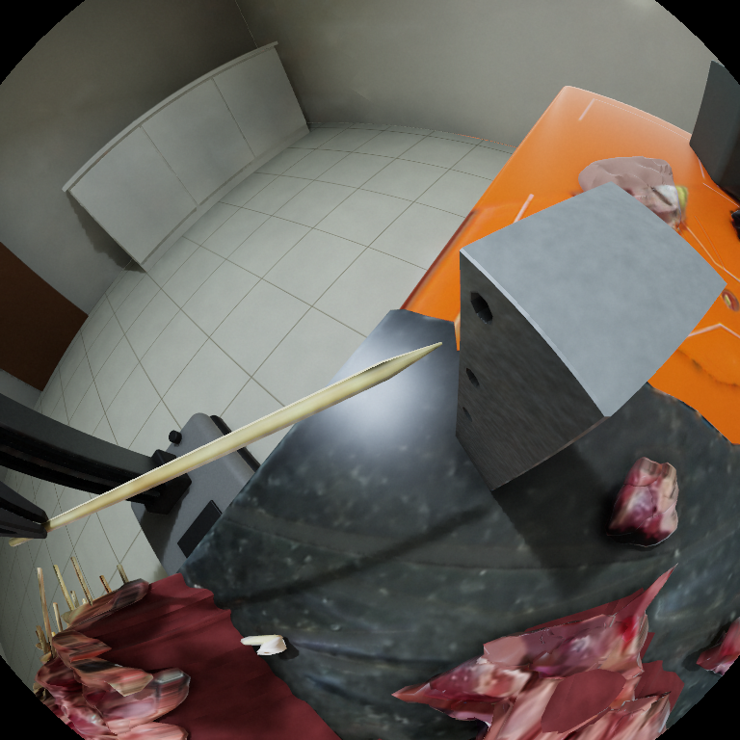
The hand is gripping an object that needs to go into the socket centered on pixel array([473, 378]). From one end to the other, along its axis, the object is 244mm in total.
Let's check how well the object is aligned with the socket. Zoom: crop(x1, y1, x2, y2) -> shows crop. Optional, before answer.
crop(330, 230, 530, 430)
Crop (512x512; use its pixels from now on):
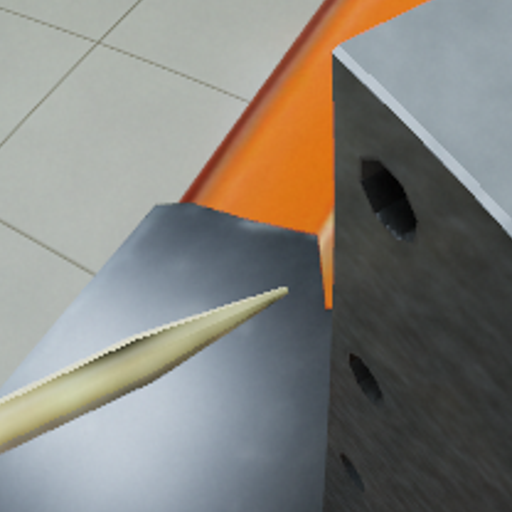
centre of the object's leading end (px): (286, 289)
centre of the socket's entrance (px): (366, 381)
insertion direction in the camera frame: [0.87, -0.50, 0.01]
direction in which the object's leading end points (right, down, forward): [0.90, -0.43, 0.01]
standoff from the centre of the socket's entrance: 1.0 mm
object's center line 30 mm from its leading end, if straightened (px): (25, 441)
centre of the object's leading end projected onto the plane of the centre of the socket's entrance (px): (295, 284)

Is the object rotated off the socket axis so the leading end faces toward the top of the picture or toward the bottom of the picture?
down

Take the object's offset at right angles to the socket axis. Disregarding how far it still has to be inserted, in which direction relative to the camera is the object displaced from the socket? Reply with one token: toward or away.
away

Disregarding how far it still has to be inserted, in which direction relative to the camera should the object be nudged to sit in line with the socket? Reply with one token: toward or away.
toward
